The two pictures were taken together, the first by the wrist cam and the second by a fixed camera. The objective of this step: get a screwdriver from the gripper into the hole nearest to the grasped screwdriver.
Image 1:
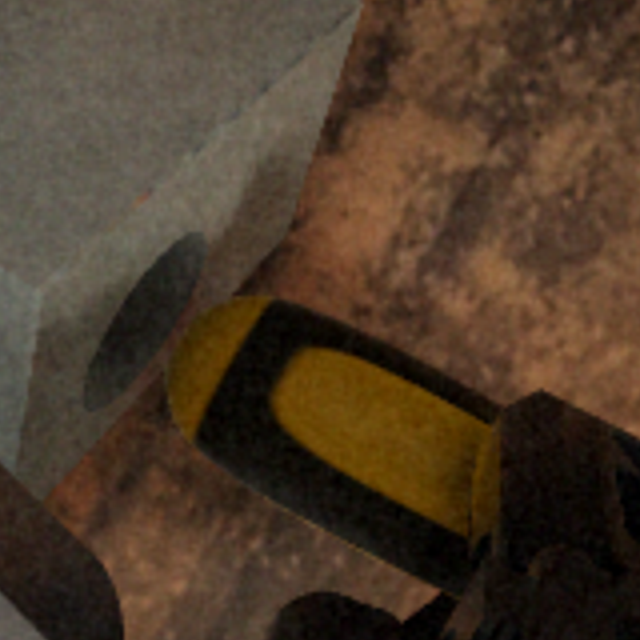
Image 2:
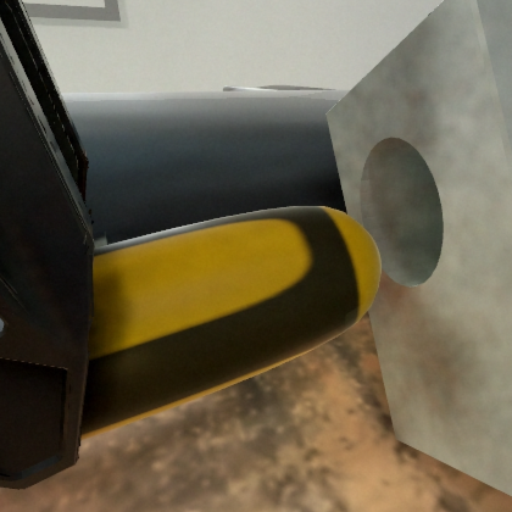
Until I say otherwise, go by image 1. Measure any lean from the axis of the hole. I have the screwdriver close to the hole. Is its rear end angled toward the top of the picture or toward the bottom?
Top
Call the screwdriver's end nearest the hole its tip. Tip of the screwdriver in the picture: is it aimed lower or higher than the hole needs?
lower
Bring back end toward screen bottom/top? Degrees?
Toward screen bottom, 2°
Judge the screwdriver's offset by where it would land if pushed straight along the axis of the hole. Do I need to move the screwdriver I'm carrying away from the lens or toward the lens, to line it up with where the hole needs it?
I need to move it toward the lens.
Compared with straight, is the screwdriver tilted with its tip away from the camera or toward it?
It's tilted with its tip toward the camera.
